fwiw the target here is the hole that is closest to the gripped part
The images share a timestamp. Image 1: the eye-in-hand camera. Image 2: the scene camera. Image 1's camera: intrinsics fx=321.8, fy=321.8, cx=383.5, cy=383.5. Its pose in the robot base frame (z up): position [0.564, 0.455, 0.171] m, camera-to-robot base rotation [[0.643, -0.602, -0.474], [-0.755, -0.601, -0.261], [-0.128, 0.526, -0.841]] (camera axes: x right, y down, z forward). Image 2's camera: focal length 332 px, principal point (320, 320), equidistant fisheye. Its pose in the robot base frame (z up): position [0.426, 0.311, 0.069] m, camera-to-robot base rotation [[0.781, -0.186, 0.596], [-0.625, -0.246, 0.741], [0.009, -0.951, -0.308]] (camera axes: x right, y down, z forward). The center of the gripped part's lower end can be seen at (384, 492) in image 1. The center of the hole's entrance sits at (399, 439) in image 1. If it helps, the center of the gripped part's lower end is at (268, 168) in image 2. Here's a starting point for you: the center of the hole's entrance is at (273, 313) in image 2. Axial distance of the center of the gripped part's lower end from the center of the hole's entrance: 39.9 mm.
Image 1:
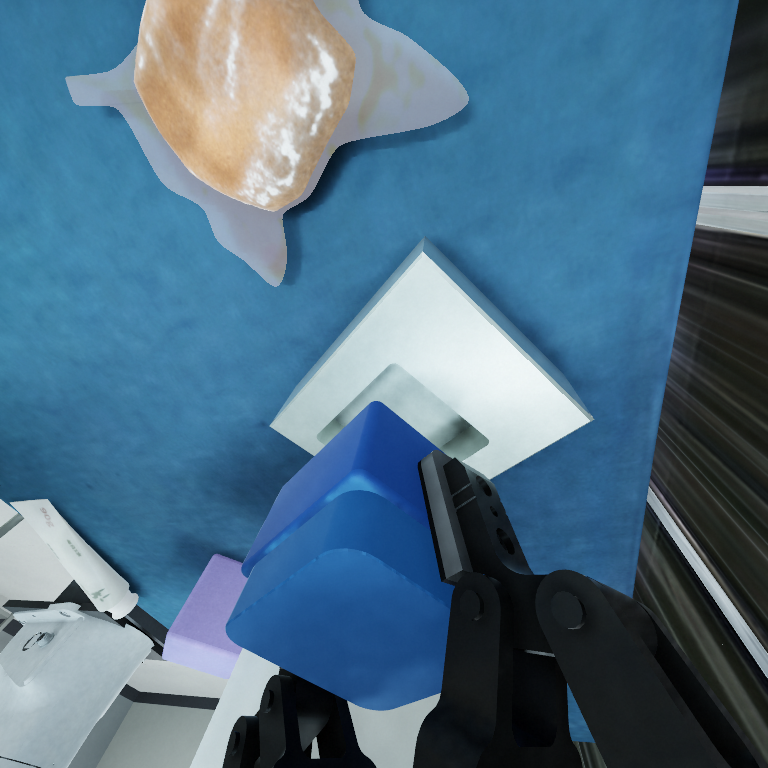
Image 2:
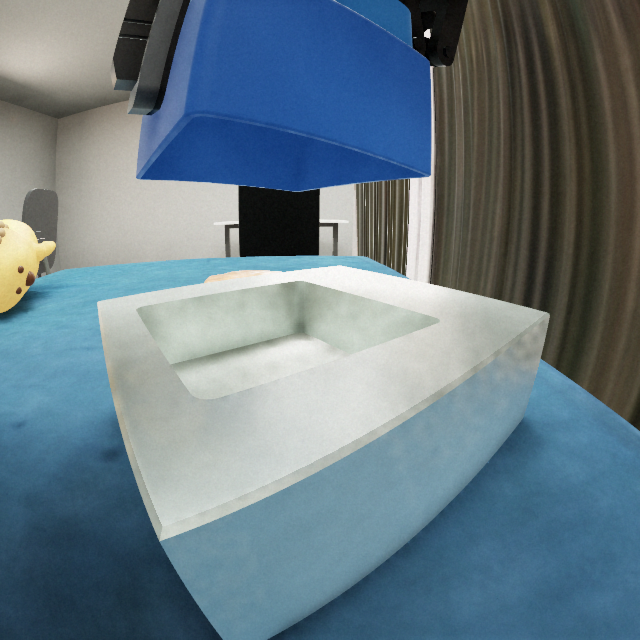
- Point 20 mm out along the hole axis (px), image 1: (395, 467)
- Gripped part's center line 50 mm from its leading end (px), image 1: (366, 628)
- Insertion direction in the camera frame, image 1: [0.13, -0.53, 0.84]
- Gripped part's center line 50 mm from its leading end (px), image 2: (281, 25)
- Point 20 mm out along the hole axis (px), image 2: (271, 240)
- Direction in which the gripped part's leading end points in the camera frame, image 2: [-0.05, 0.97, 0.23]
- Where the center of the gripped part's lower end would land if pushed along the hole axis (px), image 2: (269, 306)
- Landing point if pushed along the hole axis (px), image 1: (393, 430)
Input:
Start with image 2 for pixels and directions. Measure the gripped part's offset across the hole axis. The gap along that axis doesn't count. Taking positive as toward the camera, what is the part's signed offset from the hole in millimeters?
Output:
-6.5 mm
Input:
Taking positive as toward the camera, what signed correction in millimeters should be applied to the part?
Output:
+6.5 mm
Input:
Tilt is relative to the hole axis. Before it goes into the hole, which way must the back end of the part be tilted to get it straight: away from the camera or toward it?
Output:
The back end must be tilted 4° toward the camera.
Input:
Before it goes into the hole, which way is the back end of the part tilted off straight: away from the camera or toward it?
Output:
The back end is tilted 4° away from the camera.
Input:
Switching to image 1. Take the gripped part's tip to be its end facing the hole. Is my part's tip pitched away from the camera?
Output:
Yes.
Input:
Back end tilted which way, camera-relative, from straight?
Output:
Toward the camera.
